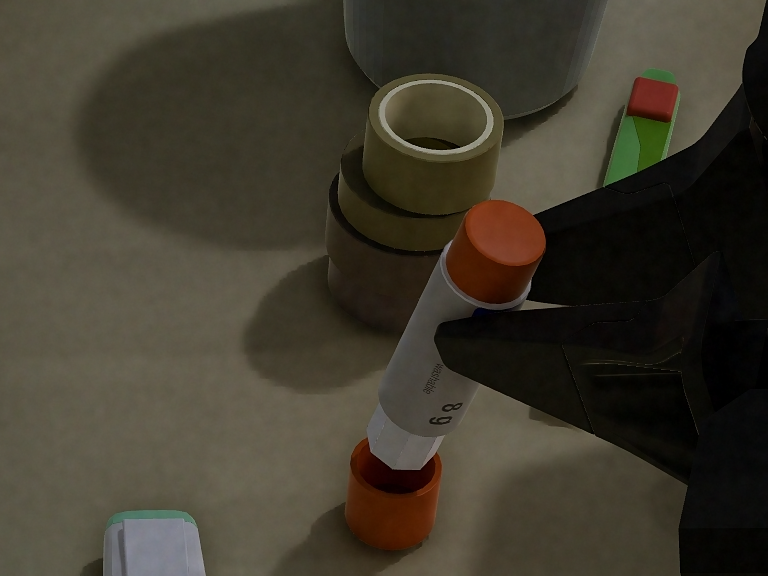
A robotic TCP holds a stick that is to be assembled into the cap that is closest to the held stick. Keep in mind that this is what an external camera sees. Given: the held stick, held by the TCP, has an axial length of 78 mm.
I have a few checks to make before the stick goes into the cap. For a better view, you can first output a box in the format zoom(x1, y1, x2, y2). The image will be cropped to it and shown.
zoom(270, 330, 500, 560)
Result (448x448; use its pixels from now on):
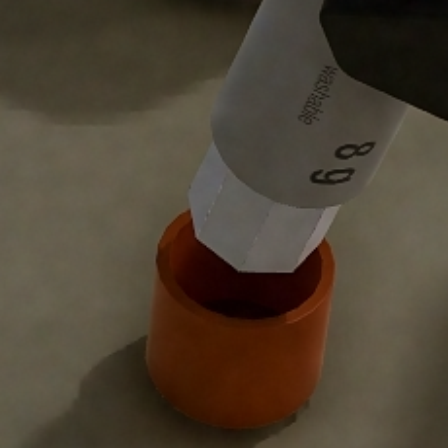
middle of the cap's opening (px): (246, 262)
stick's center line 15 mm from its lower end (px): (291, 144)
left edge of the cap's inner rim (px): (169, 252)
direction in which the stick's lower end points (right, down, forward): [-0.28, 0.60, 0.75]
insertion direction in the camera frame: [-0.08, 0.72, 0.69]
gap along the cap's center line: 6.4 mm
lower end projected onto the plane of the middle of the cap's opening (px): (250, 253)
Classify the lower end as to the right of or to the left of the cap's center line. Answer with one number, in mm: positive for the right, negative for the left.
0.3
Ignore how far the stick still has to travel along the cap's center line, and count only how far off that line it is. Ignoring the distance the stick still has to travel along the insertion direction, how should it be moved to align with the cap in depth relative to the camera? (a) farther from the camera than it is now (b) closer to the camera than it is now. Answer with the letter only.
b
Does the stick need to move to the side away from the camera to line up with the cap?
No
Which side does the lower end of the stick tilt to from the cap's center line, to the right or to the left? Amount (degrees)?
12.0 deg left
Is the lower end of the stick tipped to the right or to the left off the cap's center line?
left
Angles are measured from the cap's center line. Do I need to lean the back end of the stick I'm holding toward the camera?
No.
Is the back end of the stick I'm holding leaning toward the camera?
Yes.
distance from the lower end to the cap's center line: 1.5 mm
